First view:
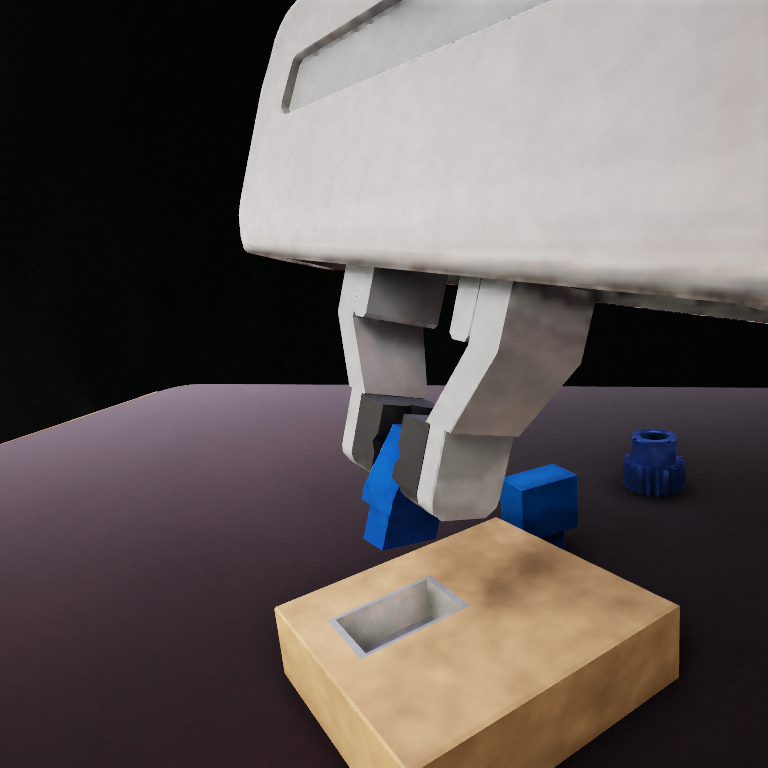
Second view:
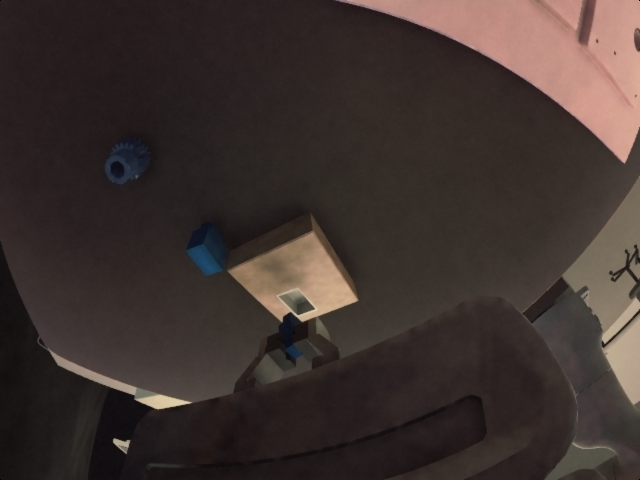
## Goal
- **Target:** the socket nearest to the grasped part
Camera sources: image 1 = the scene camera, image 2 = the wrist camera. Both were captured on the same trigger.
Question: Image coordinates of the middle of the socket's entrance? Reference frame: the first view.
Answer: x=399, y=612
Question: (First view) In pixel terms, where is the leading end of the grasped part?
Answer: x=400, y=538
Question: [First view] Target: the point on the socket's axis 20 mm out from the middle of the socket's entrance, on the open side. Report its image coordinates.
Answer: x=390, y=533
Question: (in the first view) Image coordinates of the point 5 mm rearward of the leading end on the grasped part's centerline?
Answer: x=404, y=517
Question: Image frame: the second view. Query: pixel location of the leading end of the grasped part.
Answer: x=296, y=322
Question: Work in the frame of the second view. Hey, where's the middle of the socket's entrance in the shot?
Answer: x=297, y=303
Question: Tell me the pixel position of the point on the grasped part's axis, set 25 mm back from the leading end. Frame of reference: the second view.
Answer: x=295, y=350
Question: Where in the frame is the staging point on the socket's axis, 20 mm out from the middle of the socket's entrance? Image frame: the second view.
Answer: x=299, y=327
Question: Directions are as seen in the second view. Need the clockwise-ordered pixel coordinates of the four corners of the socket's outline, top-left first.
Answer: x=278, y=296, x=297, y=288, x=315, y=309, x=297, y=315
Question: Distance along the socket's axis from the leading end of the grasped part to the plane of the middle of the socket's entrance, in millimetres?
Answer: 17.4 mm
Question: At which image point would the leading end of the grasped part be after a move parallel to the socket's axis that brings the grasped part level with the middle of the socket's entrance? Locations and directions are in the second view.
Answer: x=294, y=301
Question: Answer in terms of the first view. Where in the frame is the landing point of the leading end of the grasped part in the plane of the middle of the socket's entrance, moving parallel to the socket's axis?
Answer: x=407, y=607
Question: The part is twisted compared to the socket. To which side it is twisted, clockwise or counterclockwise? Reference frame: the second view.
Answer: Counterclockwise
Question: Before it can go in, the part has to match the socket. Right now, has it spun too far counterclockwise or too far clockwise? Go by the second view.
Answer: counterclockwise
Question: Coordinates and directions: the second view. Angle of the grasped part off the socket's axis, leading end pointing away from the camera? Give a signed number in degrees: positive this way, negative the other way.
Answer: 17
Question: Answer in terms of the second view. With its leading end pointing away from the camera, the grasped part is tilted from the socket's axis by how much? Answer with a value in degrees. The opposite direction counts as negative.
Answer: 17
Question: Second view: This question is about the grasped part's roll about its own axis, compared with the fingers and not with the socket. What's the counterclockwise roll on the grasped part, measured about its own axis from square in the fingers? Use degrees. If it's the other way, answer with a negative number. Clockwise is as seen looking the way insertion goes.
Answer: 12
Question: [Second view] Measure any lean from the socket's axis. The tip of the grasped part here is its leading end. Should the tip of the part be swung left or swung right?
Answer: It should be swung left.
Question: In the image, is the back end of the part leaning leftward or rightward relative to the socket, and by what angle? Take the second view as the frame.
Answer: Leftward, 3°
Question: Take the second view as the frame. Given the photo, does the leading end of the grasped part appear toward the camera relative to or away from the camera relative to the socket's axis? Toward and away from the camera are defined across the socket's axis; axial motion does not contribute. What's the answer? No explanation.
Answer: Toward
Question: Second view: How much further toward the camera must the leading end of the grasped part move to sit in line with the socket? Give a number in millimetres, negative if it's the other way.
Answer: -2.2
